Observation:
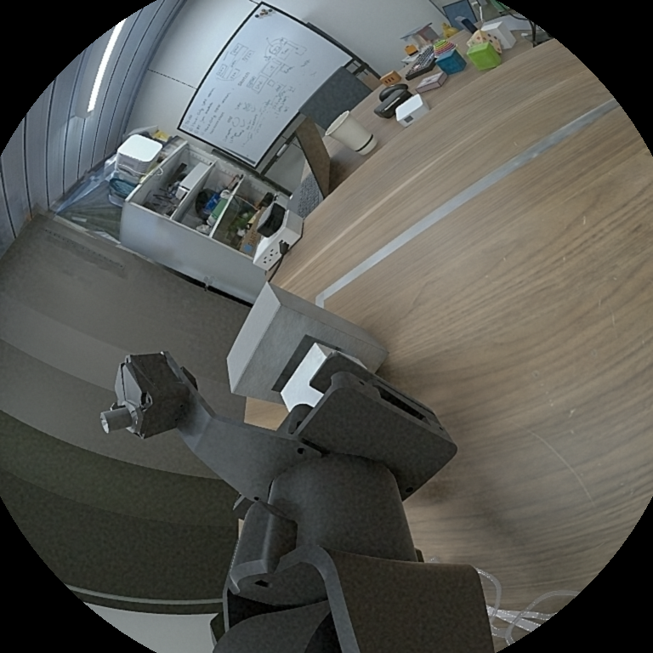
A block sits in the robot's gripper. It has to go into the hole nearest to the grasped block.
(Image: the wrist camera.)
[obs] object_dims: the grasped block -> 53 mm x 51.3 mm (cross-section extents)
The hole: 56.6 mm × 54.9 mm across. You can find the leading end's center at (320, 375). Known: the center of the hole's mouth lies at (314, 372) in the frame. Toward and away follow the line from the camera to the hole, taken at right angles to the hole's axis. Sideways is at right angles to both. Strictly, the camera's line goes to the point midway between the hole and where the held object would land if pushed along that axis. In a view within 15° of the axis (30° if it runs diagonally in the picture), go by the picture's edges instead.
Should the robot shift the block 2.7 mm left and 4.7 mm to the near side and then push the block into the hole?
Not yet. Swing the block's rear end 4° to the near side, pivoting on its leading end. Then make that move, and push it straight in.
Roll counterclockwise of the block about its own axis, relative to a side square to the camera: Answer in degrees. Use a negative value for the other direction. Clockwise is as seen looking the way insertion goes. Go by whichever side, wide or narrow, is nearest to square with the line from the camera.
30
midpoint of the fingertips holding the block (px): (331, 391)
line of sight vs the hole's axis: 44°
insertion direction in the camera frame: [-0.39, -0.46, 0.80]
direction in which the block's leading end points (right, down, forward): [-0.43, -0.49, 0.76]
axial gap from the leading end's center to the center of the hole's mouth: 2.0 mm
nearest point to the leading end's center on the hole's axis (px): (315, 373)
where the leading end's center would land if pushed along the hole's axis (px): (319, 374)
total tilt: 4°
